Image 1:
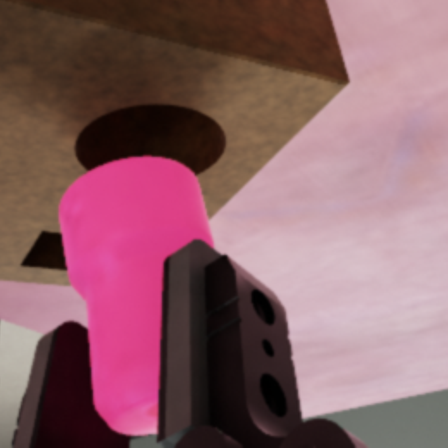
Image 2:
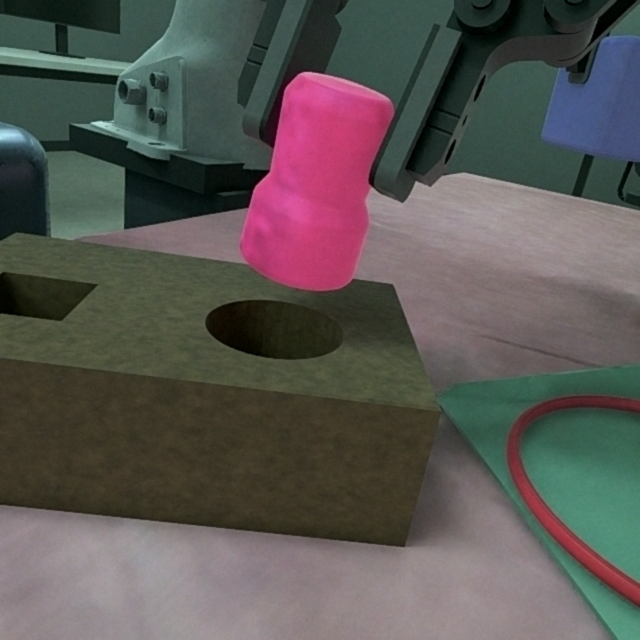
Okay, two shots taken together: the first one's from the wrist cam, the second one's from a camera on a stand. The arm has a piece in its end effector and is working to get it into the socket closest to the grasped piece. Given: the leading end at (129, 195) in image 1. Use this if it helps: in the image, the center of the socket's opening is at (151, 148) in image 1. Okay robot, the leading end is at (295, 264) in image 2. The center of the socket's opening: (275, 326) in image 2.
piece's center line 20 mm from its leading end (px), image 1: (145, 273)
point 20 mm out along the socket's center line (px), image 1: (154, 219)
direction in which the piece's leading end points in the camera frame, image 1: [-0.24, -0.72, 0.65]
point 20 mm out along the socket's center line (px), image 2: (284, 258)
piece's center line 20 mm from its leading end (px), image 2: (315, 197)
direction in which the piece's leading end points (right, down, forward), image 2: [-0.27, 0.84, 0.47]
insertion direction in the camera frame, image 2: [-0.15, 0.91, 0.39]
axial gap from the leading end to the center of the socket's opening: 16 mm
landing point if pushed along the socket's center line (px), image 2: (288, 317)
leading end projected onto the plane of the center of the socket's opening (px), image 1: (127, 136)
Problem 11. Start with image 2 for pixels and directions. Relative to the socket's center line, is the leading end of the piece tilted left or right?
left
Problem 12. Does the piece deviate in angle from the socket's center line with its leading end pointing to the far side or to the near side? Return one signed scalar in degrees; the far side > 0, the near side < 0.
+6
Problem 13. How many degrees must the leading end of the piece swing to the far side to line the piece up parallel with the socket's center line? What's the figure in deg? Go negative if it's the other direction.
-6
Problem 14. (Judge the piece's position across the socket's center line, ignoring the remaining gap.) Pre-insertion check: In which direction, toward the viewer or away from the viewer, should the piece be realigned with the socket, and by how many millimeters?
Toward the viewer, 8 mm
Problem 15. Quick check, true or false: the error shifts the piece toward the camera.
False
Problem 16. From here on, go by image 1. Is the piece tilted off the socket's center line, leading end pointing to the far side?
yes
